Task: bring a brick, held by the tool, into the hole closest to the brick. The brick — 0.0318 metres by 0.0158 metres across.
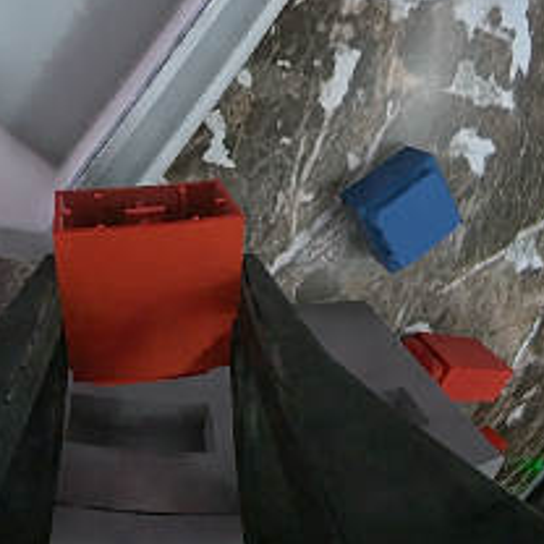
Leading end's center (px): (149, 365)
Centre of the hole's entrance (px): (138, 424)
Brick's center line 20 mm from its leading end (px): (147, 301)
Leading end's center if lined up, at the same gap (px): (148, 351)
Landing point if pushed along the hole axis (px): (139, 438)
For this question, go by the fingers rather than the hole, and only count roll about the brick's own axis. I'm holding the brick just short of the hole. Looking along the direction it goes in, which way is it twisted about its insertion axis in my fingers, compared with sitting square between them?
Counterclockwise
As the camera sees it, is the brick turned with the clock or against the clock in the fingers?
against
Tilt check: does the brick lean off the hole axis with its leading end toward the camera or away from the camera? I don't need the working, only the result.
Away
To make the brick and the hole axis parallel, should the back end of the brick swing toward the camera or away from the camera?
Away
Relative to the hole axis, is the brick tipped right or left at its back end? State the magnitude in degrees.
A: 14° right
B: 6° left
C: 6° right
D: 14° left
B
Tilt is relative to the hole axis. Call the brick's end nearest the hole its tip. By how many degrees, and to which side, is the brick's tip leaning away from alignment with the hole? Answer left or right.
6 degrees, right
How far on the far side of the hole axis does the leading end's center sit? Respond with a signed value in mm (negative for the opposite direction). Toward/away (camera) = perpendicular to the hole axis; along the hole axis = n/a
-6
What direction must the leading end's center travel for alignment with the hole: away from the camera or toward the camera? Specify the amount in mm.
6 mm away
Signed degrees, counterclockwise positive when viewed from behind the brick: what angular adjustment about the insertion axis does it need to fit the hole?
-10
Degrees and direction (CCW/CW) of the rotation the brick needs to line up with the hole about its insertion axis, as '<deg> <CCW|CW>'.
10 CW
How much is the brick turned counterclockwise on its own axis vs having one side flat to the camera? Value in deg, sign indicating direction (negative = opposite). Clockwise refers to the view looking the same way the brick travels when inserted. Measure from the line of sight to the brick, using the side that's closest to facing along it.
7
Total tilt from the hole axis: 12°
